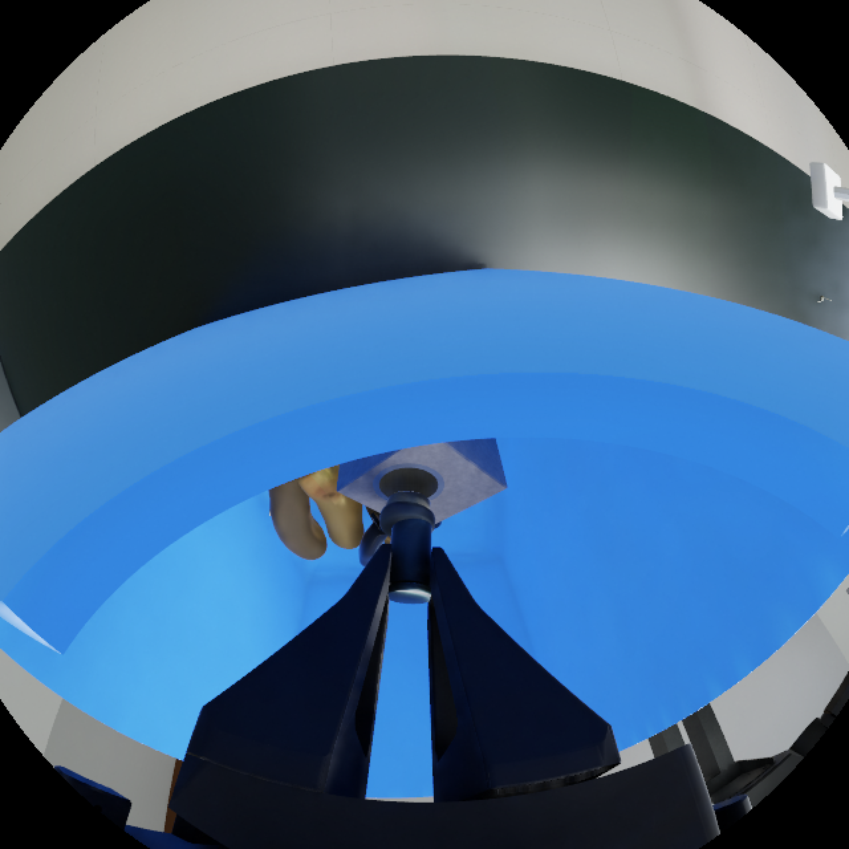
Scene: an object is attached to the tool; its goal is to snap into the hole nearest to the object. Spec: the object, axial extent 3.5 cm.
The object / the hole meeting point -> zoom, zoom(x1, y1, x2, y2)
zoom(280, 450, 510, 680)
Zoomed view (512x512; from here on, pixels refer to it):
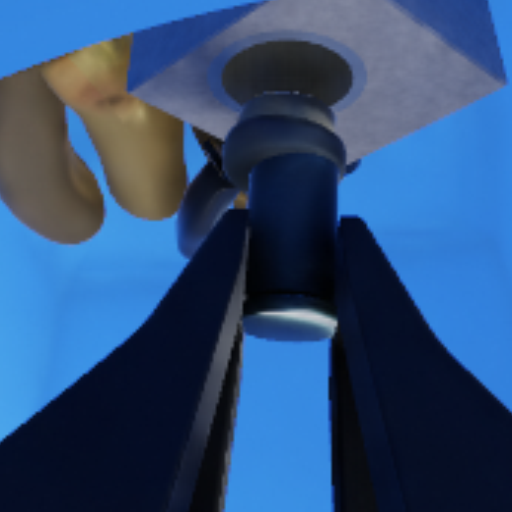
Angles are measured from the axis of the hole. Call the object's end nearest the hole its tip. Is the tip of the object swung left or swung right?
It's swung right.
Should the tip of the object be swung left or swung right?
It should be swung left.
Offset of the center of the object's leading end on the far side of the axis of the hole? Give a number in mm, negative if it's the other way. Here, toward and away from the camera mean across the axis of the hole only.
-0.2
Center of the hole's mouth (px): (287, 80)
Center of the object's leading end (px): (287, 112)
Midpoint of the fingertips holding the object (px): (292, 242)
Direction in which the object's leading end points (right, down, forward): [0.03, -0.71, 0.71]
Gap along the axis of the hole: 6.2 mm
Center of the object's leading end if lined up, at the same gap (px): (288, 113)
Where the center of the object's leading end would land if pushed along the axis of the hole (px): (286, 80)
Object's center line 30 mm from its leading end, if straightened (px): (294, 295)
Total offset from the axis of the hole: 0.3 mm
